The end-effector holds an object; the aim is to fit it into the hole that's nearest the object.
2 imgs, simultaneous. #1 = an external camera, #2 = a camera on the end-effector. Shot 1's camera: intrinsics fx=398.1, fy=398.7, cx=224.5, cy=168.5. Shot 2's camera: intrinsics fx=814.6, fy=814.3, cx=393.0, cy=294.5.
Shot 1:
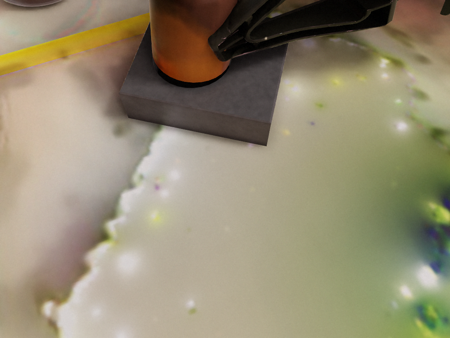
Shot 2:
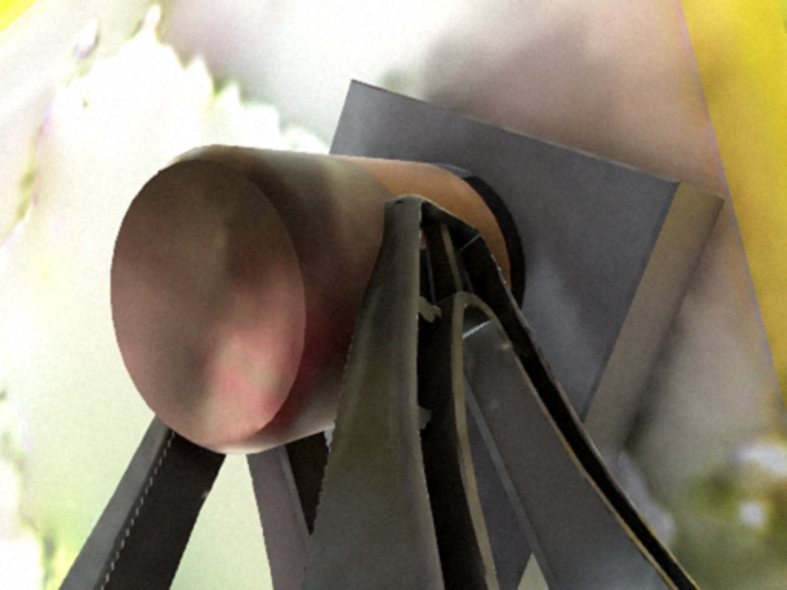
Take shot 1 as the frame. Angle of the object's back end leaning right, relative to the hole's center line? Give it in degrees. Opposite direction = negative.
6
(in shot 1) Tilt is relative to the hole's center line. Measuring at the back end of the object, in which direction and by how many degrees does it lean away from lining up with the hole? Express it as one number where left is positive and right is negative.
-6°
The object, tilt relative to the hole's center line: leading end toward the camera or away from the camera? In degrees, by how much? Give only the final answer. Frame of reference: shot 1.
toward, 2 deg
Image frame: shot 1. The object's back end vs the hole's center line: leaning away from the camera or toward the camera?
away
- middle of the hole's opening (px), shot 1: (192, 55)
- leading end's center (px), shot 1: (192, 52)
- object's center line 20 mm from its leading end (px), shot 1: (193, 14)
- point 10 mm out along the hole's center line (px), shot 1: (190, 39)
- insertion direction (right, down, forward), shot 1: [0.00, 0.44, 0.90]
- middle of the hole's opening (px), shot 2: (421, 279)
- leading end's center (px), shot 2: (406, 278)
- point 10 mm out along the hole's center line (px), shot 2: (379, 276)
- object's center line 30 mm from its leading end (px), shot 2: (260, 296)
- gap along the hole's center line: 3 mm
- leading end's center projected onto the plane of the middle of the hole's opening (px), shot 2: (418, 279)
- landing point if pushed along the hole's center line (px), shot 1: (192, 56)
